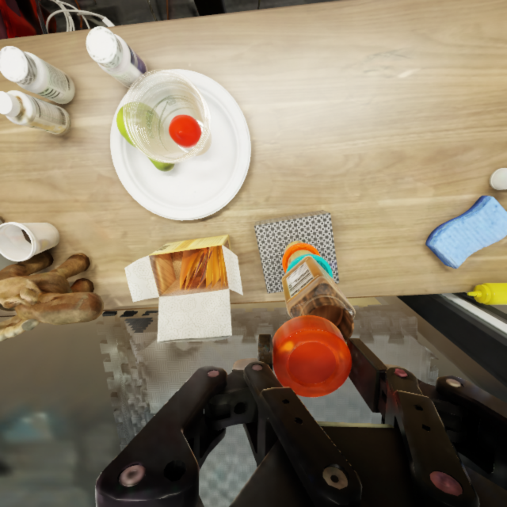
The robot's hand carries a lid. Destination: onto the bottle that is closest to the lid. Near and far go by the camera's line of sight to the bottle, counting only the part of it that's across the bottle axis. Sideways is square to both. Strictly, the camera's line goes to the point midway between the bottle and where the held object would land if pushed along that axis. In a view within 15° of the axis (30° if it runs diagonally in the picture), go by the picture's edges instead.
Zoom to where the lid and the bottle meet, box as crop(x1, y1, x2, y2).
crop(210, 250, 380, 420)
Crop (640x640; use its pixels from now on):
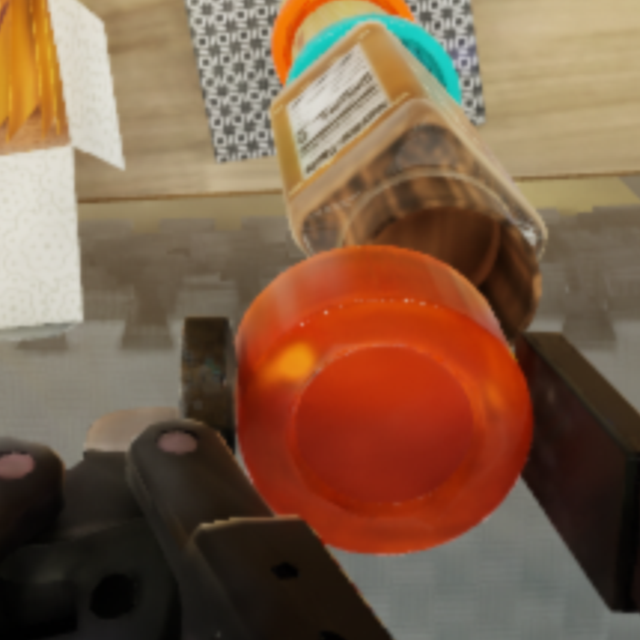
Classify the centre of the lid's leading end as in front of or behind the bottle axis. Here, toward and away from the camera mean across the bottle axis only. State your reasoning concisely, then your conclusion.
Leading end at (367, 371), bottle at (442, 289)
Gap along the axis ≈ 34.1 mm
Pushed straight on, it lands at (340, 268)
Its miss has a component of 51.2 px toward the viewer
Scale that way ≈ 4.71 px/mm
Offset = 51.2 / 4.71 = 10.9 mm
So: in front
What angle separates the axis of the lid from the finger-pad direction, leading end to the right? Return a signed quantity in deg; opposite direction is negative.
0
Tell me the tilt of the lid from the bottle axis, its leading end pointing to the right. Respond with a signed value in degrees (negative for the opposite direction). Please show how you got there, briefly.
Leading end at (367, 371)
10 mm back along its center line: (378, 409)
If it were straight, that would be at (377, 409)
The difference has a component of 1.1 px to the right
At about 6.62 px/mm, that's 1.1 / 6.62 = 0.2 mm
Its tail end leans asin(0.2 / 10) = 1° that way, so its leading end points to the left
So: -1
